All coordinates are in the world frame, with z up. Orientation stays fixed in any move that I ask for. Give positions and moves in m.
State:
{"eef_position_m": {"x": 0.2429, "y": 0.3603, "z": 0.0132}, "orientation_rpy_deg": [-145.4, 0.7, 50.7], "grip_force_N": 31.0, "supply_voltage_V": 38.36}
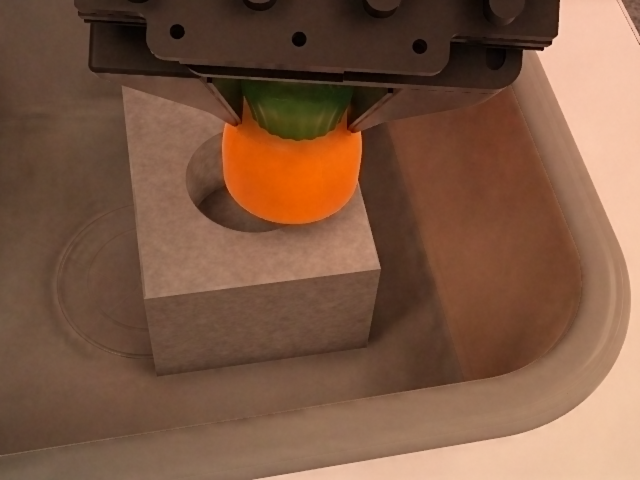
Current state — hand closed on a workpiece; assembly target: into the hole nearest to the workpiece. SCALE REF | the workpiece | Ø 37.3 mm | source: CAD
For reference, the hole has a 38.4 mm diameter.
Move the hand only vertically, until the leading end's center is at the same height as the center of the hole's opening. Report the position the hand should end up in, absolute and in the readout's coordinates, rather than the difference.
{"x": 0.2429, "y": 0.3603, "z": 0.0048}
